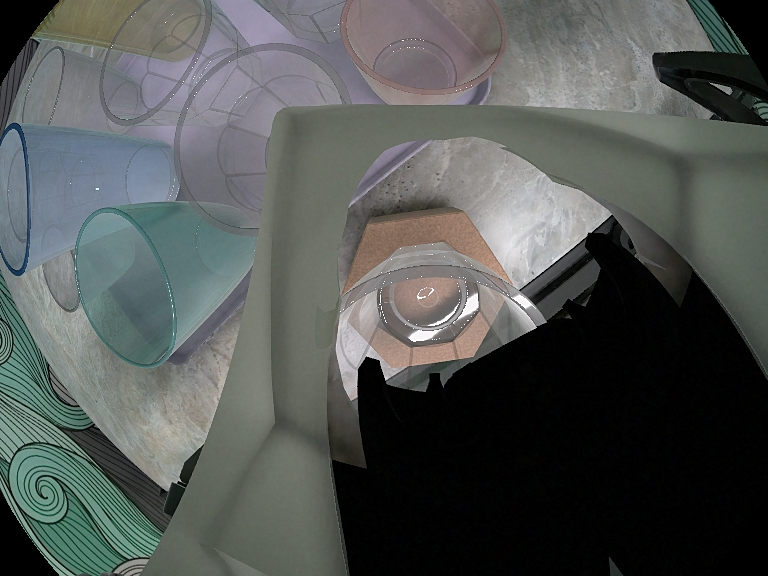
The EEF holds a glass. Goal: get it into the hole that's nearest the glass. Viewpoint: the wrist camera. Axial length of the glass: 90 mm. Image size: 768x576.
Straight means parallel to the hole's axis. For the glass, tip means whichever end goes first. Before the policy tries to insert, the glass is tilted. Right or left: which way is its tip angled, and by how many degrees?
Right, 4 degrees
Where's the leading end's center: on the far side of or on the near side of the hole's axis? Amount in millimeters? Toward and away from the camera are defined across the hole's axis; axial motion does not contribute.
4 mm to the near side
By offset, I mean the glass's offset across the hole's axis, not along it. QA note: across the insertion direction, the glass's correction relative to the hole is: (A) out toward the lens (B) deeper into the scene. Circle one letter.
B
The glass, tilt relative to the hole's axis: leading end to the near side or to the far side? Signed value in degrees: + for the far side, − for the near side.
2
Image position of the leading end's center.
(427, 295)
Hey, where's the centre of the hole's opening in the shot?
(426, 297)
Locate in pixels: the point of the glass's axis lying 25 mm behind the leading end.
(429, 312)
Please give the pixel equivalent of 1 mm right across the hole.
1.6
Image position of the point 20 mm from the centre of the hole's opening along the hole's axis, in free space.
(430, 310)
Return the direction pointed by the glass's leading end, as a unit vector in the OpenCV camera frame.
[0.11, -0.32, 0.94]
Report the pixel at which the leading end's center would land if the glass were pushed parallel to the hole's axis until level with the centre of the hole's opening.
(426, 291)
